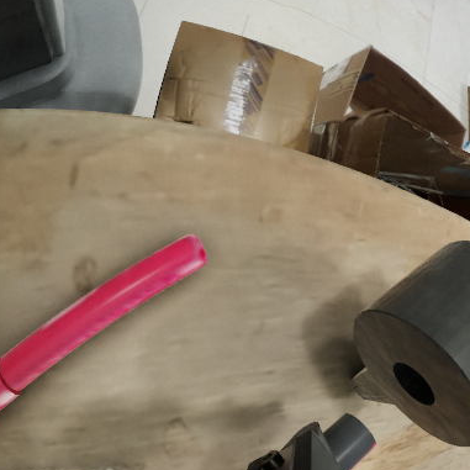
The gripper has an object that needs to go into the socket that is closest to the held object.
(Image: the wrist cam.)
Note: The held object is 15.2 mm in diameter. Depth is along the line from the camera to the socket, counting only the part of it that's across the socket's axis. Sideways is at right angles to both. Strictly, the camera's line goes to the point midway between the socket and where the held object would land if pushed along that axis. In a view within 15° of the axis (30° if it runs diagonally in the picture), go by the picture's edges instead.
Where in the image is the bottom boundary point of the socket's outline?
[432, 404]
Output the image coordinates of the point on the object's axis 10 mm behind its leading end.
[338, 450]
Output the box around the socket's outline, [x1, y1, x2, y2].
[393, 362, 434, 405]
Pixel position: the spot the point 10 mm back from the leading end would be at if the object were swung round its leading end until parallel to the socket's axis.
[337, 450]
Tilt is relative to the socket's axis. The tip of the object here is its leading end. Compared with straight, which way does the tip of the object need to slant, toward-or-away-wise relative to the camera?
Toward the camera
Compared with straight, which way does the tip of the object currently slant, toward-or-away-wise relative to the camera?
Away from the camera
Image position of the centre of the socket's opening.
[413, 384]
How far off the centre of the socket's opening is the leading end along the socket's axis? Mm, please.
27.0 mm
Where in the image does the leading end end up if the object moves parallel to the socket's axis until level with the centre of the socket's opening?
[413, 379]
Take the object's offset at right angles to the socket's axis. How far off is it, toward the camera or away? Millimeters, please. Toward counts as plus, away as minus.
+3.5 mm
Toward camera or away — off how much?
3.5 mm toward the camera.
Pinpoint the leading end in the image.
[359, 430]
